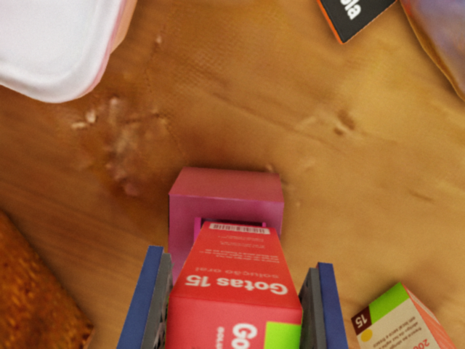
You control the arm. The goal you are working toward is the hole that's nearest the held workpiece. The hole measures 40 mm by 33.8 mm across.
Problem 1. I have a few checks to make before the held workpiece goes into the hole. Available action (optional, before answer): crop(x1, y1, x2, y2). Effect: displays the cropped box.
crop(140, 119, 370, 349)
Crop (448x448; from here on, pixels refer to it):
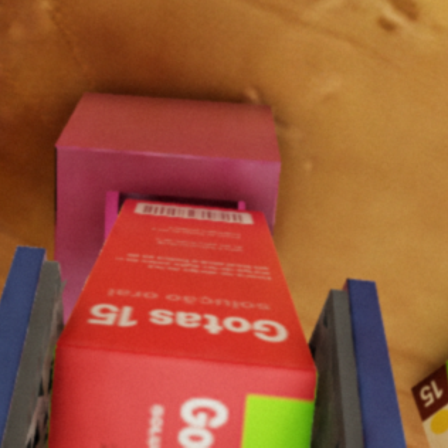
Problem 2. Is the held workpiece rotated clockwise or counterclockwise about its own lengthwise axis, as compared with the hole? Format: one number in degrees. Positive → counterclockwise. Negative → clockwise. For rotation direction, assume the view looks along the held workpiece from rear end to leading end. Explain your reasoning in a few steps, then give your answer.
Across its leading end, its midline runs from x=118, y=278 to x=255, y=291
Matched to the hole, that would run from x=118, y=279 to x=255, y=290
So it's rolled about 1° clockwise
Final answer: -1
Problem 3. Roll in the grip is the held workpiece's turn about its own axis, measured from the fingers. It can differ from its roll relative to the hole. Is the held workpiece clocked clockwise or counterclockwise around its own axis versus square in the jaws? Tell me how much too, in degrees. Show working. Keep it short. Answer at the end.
Across its leading end, its midline runs from x=118, y=278 to x=255, y=291
Square in the fingers, that would run from x=118, y=277 to x=255, y=292
So it's rolled about 1° counterclockwise
Final answer: 1 degree counterclockwise
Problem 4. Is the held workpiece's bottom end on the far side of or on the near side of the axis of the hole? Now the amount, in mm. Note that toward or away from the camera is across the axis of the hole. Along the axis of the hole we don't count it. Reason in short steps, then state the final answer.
Leading end at x=186, y=284, hole at x=171, y=268
Gap along the axis ≈ 7.4 mm
Pushed straight in, it lands at x=188, y=268
Its miss has a component of 1.8 px to the near side
Scale that way ≈ 3.52 px/mm
Offset = 1.8 / 3.52 = 0.5 mm
Final answer: 0.5 mm to the near side
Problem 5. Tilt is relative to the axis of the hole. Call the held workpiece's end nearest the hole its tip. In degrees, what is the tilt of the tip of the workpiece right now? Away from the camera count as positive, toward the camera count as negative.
+14°
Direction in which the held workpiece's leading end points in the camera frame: [0.03, -0.09, 1.00]
